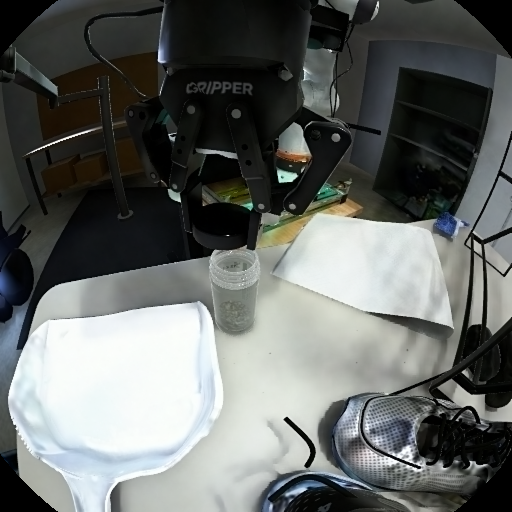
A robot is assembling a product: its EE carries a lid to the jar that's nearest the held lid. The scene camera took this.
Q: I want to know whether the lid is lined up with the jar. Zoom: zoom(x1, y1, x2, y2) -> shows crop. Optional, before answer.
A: zoom(180, 180, 310, 310)
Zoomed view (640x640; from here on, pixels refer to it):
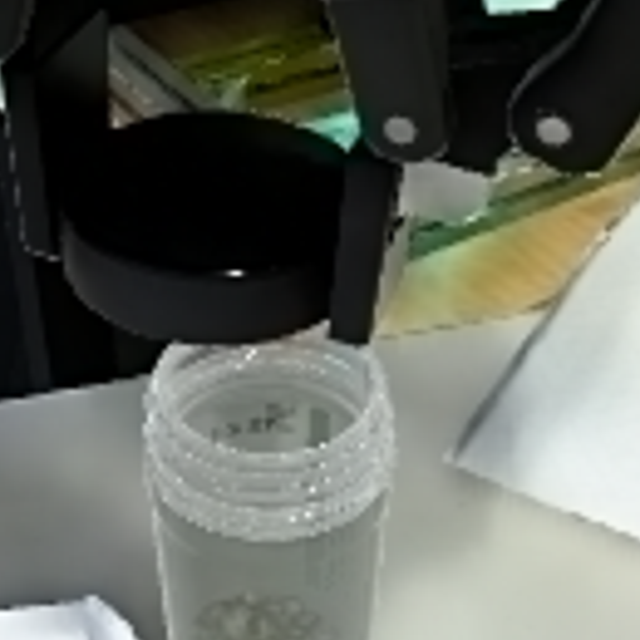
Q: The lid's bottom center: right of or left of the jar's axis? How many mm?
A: Left, 9 mm
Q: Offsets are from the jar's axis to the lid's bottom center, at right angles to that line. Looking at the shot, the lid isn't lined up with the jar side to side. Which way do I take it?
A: Right
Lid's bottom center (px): [215, 248]
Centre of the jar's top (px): [269, 378]
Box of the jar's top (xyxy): [150, 306, 388, 463]
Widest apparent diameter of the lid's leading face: 303 px
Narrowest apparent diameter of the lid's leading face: 178 px
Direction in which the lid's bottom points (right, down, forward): [-0.11, 0.75, 0.66]
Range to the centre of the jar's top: 19.8 cm
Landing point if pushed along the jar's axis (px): [219, 378]
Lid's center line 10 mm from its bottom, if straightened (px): [214, 196]
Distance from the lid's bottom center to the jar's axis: 9 mm
